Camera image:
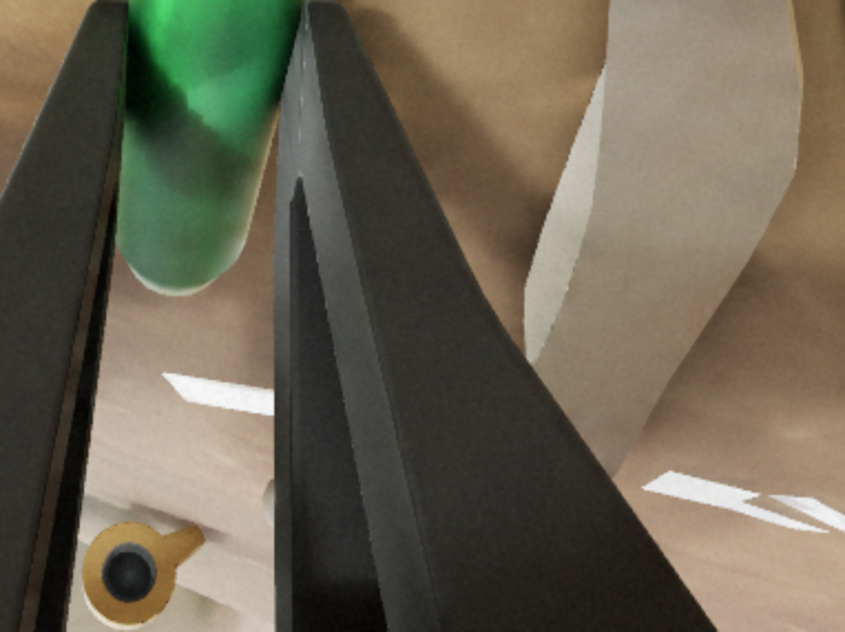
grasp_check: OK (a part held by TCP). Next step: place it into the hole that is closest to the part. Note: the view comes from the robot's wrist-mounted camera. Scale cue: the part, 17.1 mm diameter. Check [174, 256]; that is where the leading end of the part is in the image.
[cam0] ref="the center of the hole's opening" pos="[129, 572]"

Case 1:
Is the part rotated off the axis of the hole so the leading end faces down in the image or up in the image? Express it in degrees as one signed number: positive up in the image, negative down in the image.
-4
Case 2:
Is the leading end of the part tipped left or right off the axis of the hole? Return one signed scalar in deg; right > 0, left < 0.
0
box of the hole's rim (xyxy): [104, 544, 154, 599]
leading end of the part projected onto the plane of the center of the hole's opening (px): [122, 549]
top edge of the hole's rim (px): [129, 544]
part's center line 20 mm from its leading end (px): [187, 176]
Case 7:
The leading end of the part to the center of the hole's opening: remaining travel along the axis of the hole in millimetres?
Hard to tell when looking along the axis: about 242 to 281 mm. A side view would settle it.
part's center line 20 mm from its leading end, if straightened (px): [187, 186]
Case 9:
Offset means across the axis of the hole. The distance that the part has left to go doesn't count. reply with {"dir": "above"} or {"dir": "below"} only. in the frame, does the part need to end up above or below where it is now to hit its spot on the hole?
{"dir": "below"}
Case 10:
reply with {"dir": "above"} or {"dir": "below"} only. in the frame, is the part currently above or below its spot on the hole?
{"dir": "above"}
